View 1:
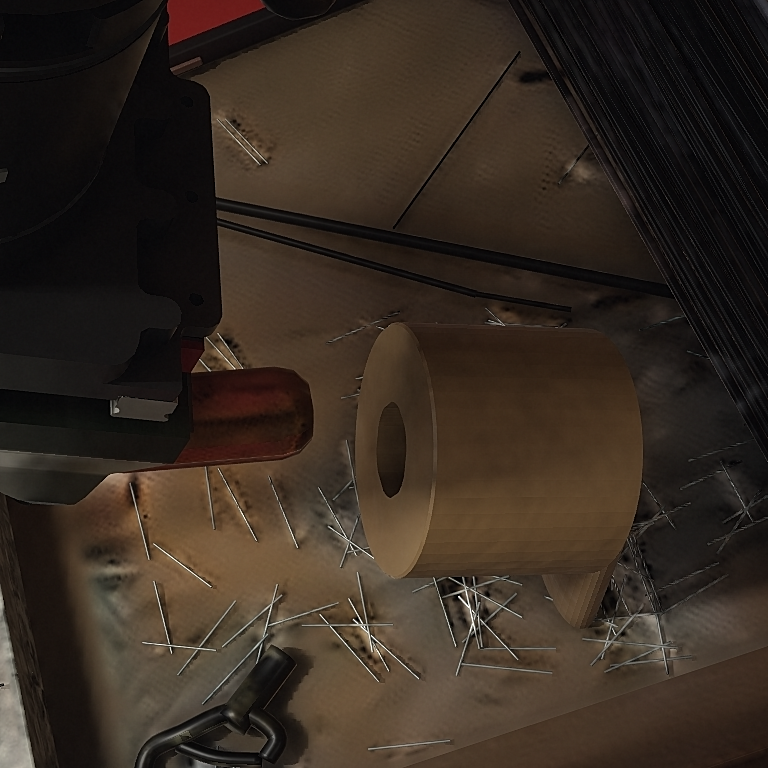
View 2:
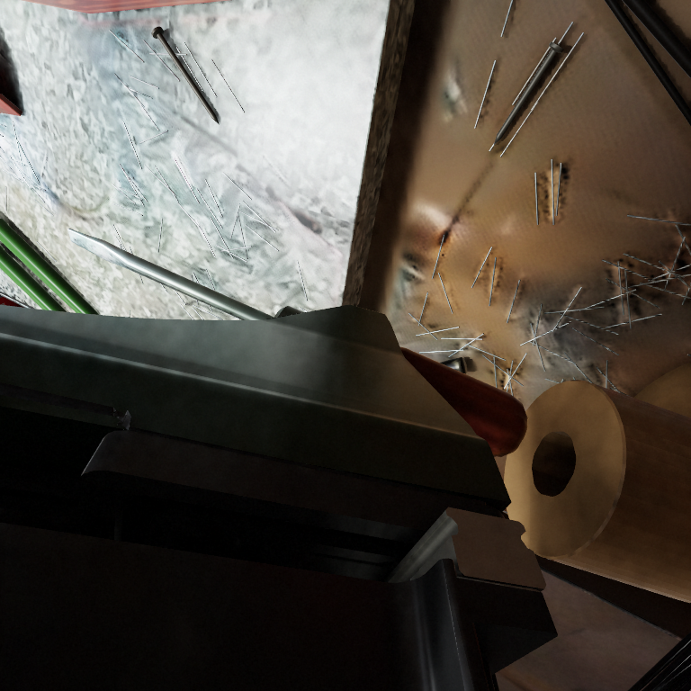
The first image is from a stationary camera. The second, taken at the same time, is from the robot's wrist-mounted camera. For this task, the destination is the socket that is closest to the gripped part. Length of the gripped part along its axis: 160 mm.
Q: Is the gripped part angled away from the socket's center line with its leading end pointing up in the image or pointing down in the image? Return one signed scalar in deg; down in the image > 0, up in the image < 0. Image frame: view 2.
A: +6

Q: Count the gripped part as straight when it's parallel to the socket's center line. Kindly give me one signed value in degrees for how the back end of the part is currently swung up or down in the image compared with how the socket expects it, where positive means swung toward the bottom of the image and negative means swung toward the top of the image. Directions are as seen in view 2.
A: -6°

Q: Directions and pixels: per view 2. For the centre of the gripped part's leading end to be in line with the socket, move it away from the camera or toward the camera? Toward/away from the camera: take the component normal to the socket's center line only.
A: Away

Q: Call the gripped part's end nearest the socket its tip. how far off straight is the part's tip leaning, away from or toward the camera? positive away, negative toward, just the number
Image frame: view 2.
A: -8°

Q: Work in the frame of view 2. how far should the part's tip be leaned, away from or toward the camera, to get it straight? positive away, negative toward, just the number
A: +8°
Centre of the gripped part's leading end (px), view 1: (313, 410)
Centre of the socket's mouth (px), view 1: (390, 449)
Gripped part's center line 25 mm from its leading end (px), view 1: (200, 419)
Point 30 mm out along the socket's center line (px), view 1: (260, 449)
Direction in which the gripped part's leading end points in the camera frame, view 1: [0.98, -0.08, 0.16]
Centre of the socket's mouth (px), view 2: (552, 462)
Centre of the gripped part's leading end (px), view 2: (519, 434)
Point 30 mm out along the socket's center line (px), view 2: (467, 434)
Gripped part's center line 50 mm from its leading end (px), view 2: (370, 368)
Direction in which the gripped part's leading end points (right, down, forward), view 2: [0.91, 0.40, -0.08]
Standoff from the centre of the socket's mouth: 17.5 mm
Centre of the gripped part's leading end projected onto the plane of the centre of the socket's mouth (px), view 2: (570, 452)
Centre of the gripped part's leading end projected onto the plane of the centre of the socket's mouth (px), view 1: (388, 411)
